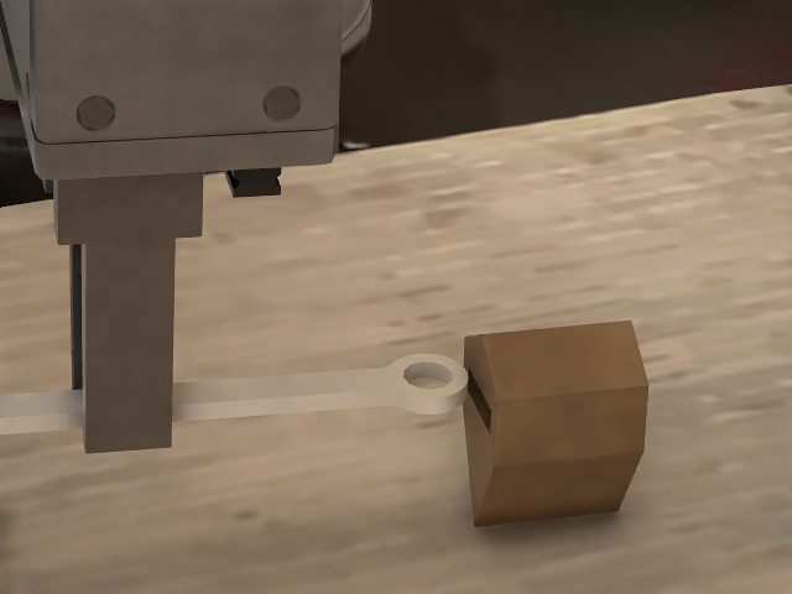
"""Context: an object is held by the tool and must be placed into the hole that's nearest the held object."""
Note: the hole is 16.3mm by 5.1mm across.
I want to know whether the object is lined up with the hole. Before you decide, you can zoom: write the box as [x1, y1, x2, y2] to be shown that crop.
[110, 90, 540, 520]
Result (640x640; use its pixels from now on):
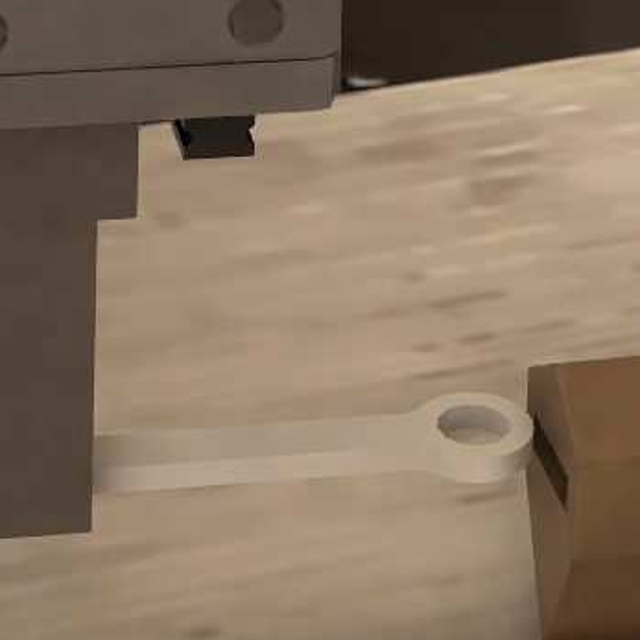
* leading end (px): (531, 432)
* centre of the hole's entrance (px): (550, 462)
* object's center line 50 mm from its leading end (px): (129, 463)
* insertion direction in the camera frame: [0.97, -0.09, 0.21]
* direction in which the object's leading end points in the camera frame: [0.98, -0.07, 0.21]
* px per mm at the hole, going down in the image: 8.1
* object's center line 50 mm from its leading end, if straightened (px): (130, 472)
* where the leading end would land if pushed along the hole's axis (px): (548, 431)

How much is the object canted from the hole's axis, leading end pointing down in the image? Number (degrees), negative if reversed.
1
